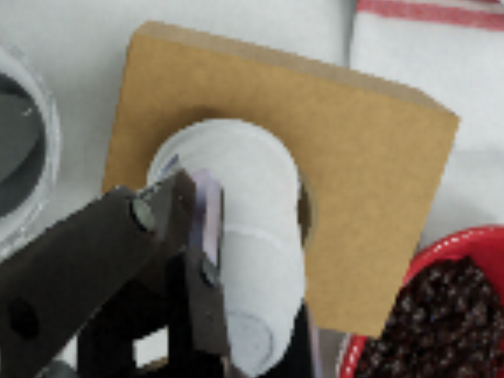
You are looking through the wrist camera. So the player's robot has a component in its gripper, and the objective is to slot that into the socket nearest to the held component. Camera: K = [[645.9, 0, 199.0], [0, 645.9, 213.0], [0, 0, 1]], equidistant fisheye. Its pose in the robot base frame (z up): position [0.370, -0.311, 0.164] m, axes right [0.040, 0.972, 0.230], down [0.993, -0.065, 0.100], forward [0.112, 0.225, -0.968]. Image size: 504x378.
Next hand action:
Swing the component's rear end 9 deg toward the camera, pivoting on its leading end. Shift the component 4 mm right and 14 mm away from the camera. Then guide it straight in.

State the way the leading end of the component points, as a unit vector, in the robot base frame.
[-0.41, 0.24, -0.88]

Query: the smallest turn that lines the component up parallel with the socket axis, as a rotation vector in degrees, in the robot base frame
[0, -8, -2]

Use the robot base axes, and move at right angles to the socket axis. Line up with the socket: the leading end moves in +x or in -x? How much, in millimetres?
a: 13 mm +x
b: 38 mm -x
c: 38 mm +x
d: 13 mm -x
a

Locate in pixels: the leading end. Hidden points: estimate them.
(223,187)

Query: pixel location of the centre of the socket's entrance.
(236,218)

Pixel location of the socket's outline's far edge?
(240,284)

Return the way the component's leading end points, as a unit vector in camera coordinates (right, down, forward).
[0.01, -0.51, 0.86]

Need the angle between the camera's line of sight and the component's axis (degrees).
28 deg

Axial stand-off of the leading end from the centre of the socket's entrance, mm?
Can't tell exactly from this far: roughly 1 to 23 mm. A closer look would help.

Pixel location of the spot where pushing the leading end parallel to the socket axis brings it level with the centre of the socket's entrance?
(222,179)

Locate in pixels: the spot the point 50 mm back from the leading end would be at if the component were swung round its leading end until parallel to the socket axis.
(225,259)

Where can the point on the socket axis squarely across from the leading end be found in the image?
(237,228)
